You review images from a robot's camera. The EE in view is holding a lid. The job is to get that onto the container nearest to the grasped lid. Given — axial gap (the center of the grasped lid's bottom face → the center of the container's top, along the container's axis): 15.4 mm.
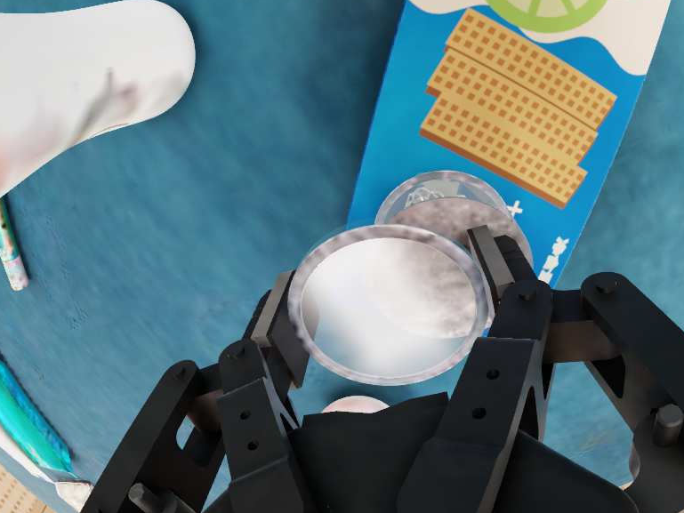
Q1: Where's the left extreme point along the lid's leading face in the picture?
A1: (293, 307)
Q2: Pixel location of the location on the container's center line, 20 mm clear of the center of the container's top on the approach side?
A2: (453, 311)
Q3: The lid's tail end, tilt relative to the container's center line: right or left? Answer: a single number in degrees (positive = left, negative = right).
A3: -3
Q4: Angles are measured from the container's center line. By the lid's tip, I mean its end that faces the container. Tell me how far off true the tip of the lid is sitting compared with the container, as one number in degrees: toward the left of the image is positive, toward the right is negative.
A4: 3°
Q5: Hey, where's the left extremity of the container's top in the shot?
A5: (362, 277)
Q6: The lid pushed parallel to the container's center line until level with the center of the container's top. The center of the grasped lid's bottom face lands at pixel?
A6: (390, 277)
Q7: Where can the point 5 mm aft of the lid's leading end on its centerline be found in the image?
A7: (388, 314)
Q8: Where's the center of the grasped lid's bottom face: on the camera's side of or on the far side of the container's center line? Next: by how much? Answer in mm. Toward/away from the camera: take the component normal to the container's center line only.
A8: 0 mm
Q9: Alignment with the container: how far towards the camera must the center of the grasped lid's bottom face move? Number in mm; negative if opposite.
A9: 0
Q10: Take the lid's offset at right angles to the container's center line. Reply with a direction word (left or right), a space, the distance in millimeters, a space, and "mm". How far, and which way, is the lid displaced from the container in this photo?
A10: left 20 mm
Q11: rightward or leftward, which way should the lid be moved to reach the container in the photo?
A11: rightward
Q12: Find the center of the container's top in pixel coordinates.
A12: (448, 275)
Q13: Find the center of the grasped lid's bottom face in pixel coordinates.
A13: (388, 305)
